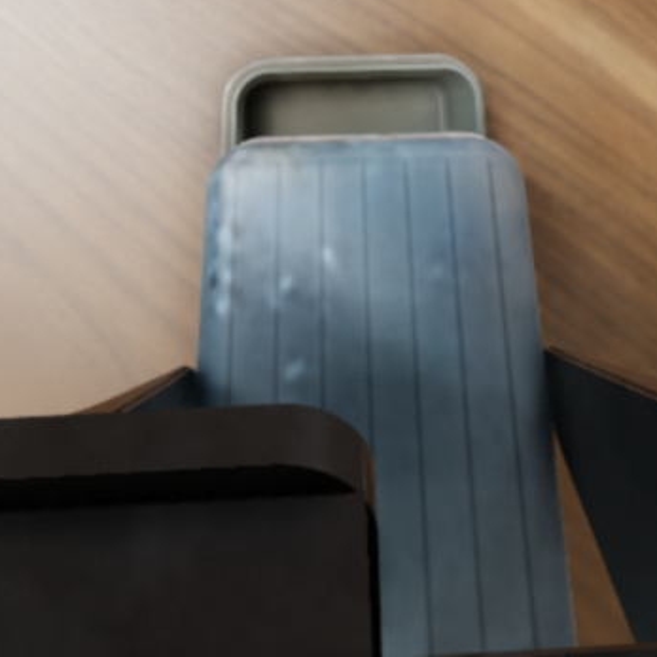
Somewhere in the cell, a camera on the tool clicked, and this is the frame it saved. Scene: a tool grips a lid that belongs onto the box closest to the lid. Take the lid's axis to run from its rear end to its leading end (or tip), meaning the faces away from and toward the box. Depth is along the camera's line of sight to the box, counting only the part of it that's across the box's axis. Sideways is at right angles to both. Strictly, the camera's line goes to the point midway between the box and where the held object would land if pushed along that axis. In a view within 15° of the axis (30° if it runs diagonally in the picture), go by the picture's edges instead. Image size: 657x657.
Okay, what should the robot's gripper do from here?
Tilt the lid's rear end 5° right and 10° away from the camera, pivoting on its leading end. Move the lid 12.4 mm right and 16.8 mm toward the camera. Then slide it straight on.
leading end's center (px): x=370, y=402
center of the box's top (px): x=366, y=282
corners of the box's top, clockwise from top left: x=230, y=67, x=478, y=61, x=516, y=519, x=221, y=565
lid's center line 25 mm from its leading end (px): x=373, y=447
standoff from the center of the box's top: 17.5 mm
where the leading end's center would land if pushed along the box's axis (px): x=357, y=371
